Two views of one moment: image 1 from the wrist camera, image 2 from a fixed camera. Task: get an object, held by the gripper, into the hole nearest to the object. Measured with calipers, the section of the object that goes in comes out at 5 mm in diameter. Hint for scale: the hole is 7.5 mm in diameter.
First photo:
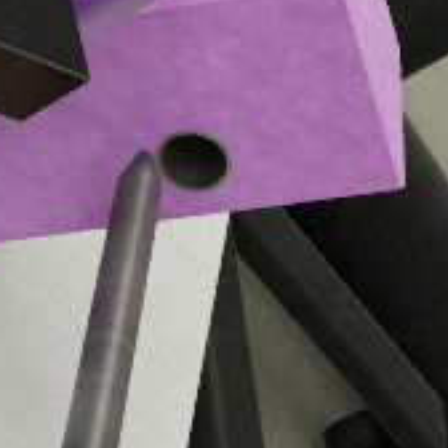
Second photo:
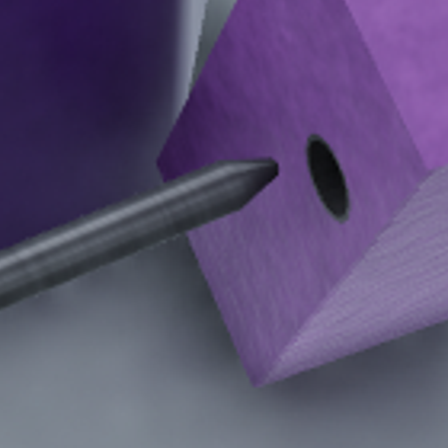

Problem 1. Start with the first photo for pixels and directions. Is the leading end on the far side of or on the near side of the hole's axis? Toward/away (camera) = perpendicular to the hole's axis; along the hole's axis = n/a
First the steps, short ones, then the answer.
The first photo: leading end at (145, 154), hole at (193, 161)
The second photo: leading end at (276, 165), hole at (327, 178)
Let g be the gap along the axis, d the offset away from the first photo's camera, and s the offset to the right in the first photo
s ≈ -5.3 mm
In the first photo it looks 0.2 mm out along the axis: 0.65 g + 0.76 d + 0.02 s = 0.2
In the second photo it looks 4.1 mm out along the axis: 0.94 g + 0.06 d - 0.34 s = 4.1
Solving: g = 2.6 mm, d = -1.8 mm
=> near side

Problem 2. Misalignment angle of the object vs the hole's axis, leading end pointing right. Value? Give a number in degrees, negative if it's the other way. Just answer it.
0

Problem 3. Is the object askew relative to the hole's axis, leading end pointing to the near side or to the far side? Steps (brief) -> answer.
If it were straight, the object would be seen about 40° from end-on
It's seen about 44° from end-on
Its rear end leans 44 - 40 = 4° to the far side, so its leading end points to the near side
=> near side
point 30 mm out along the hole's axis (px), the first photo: (161, 376)
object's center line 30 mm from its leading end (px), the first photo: (101, 386)
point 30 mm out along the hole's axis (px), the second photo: (28, 279)
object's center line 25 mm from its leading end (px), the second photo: (38, 264)
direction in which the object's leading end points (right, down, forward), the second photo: [0.91, -0.33, 0.24]
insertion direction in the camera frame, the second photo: [0.93, -0.27, 0.23]
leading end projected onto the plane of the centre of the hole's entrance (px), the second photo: (300, 157)
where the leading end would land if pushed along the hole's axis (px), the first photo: (148, 139)
